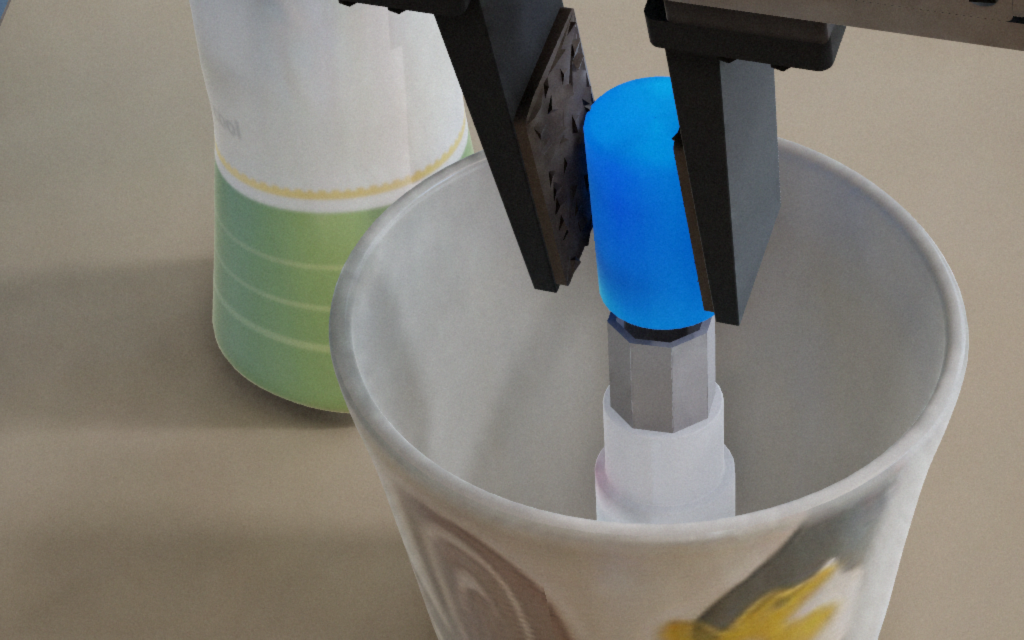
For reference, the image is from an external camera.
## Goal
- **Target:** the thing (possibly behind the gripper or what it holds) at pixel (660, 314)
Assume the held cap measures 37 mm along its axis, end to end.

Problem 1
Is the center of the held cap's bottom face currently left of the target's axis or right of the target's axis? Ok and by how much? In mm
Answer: 1.3 mm right

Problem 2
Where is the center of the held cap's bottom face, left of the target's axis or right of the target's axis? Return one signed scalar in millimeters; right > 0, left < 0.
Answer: 1.3

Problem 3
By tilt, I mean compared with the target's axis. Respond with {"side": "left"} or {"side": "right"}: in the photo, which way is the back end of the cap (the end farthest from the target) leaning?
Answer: {"side": "left"}

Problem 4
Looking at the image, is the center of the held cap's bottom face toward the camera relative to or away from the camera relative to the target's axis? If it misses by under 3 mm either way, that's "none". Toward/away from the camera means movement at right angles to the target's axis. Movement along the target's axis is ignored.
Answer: away

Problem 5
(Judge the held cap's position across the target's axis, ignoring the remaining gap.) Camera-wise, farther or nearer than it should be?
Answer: Farther

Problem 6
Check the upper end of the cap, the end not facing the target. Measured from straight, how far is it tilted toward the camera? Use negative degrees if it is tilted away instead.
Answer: 5°
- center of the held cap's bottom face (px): (667, 283)
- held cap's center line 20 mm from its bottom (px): (661, 196)
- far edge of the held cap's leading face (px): (666, 238)
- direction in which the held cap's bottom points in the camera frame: [0.09, 0.73, 0.68]
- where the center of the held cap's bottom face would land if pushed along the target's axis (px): (667, 297)
